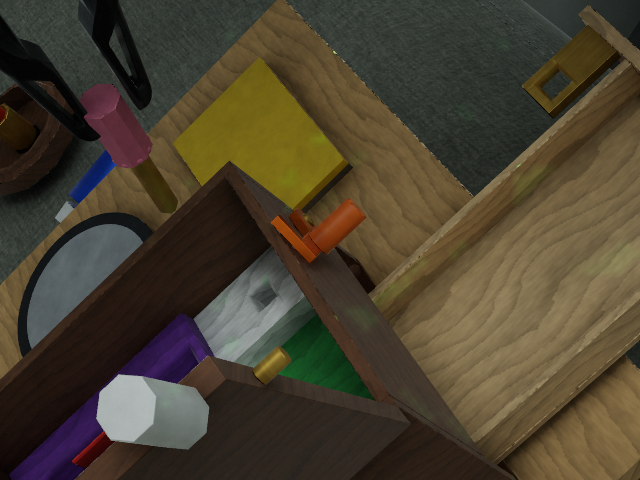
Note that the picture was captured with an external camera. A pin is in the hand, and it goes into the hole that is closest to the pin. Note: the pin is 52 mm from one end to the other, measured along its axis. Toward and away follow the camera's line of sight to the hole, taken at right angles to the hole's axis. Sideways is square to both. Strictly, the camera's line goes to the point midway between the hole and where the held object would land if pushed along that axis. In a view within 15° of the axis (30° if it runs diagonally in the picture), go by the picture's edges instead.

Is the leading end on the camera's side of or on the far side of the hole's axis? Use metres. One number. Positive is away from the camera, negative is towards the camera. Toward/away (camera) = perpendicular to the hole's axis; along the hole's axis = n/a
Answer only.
-0.001

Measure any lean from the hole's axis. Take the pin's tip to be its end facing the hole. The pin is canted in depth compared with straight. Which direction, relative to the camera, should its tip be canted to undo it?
Toward the camera

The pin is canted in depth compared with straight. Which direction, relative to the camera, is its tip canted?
Away from the camera

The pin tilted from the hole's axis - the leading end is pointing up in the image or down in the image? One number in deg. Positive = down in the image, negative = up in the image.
13

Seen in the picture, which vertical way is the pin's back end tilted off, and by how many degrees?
Up, 13°

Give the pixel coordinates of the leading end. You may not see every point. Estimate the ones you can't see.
(171, 209)

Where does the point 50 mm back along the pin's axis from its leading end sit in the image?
(101, 105)

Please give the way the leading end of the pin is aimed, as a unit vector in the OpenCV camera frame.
[0.27, 0.51, 0.81]

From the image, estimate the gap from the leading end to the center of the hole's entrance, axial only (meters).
0.053 m

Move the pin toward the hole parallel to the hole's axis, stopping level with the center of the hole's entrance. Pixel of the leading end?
(274, 280)

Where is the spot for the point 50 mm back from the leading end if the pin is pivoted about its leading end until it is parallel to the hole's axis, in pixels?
(52, 127)
